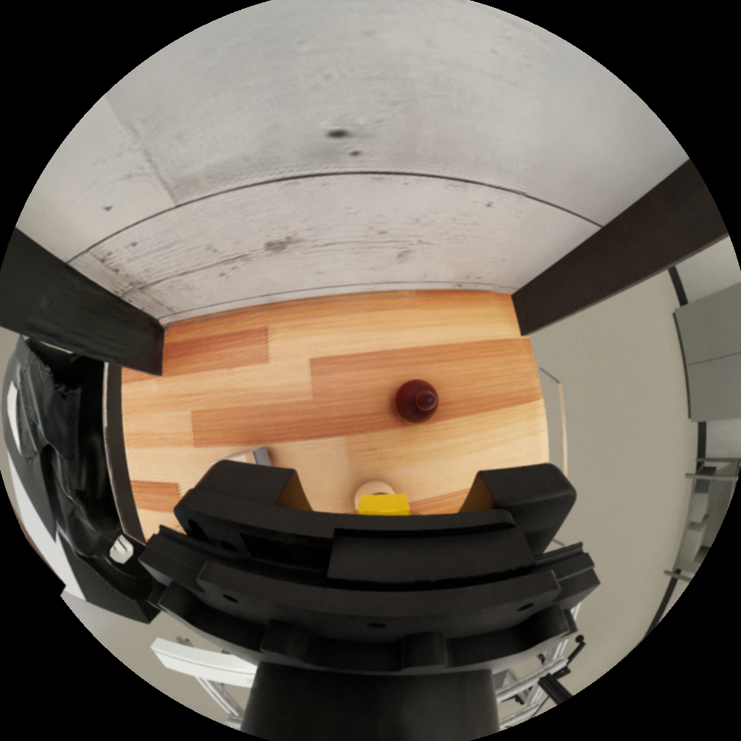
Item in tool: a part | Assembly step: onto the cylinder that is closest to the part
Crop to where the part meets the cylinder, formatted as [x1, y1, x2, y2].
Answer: [340, 450, 440, 550]
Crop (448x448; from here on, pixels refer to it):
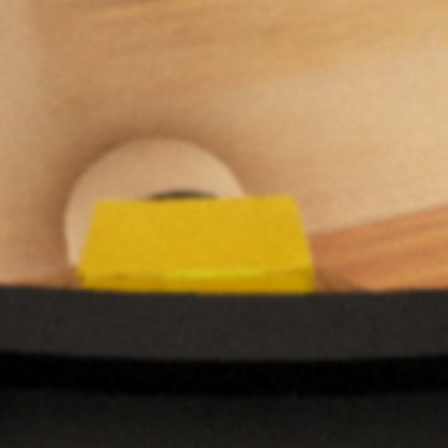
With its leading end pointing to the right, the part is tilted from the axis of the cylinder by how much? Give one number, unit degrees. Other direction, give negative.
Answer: +8
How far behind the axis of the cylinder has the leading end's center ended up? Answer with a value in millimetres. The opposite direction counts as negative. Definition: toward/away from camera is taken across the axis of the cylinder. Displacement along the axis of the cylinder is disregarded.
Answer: +1
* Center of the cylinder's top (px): (179, 284)
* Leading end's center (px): (197, 290)
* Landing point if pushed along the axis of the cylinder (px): (195, 284)
